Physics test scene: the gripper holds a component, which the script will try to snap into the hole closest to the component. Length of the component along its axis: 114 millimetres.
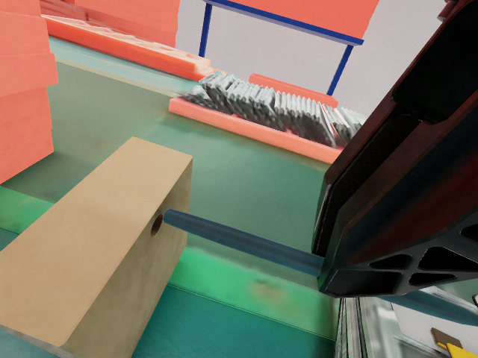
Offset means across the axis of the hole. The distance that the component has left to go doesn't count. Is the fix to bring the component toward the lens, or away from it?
Away from the lens, 5 mm.
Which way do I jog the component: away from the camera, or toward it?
away
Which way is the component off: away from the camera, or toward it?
toward
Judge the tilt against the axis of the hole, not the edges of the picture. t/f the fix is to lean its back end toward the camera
true
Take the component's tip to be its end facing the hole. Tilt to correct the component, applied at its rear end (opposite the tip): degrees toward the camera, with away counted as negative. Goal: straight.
1.8°
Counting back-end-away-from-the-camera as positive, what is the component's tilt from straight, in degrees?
1.8 degrees
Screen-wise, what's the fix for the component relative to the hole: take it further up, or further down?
Take it further down on the screen.
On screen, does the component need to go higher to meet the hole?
No
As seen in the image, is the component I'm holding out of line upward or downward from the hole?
upward
